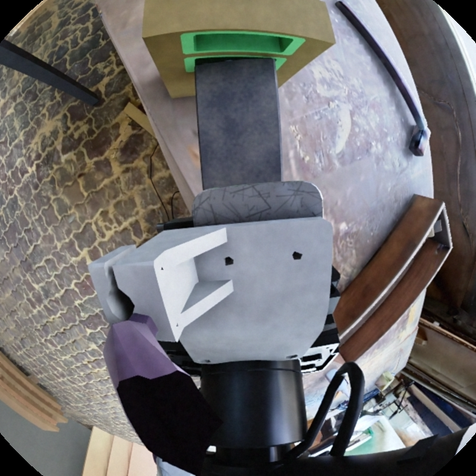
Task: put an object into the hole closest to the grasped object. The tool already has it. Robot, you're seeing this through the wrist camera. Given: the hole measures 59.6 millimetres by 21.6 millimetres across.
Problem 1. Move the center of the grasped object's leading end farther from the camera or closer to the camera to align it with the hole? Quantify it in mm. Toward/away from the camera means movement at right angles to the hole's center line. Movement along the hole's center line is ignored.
0.2 mm closer
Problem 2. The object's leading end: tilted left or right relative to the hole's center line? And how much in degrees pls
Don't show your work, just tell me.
1° right
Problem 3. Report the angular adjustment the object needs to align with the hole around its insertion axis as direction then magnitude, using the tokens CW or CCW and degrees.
CW 14
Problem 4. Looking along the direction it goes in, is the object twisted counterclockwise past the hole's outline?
Yes.
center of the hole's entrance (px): (235, 62)
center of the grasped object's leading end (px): (235, 64)
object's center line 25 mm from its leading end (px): (237, 92)
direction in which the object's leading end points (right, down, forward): [-0.06, -0.93, -0.36]
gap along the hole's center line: 1.2 mm
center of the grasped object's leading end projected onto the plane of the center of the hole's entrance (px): (234, 62)
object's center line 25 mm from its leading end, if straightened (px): (237, 92)
